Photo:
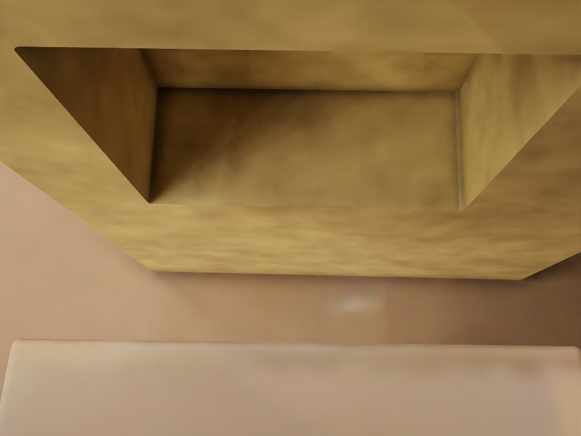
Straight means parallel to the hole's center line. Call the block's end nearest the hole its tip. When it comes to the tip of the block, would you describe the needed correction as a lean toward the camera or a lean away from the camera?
Toward

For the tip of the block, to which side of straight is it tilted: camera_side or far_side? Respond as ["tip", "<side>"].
["tip", "far_side"]

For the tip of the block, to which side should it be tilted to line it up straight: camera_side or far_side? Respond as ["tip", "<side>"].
["tip", "camera_side"]

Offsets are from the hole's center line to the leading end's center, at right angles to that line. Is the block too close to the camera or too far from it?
Too far
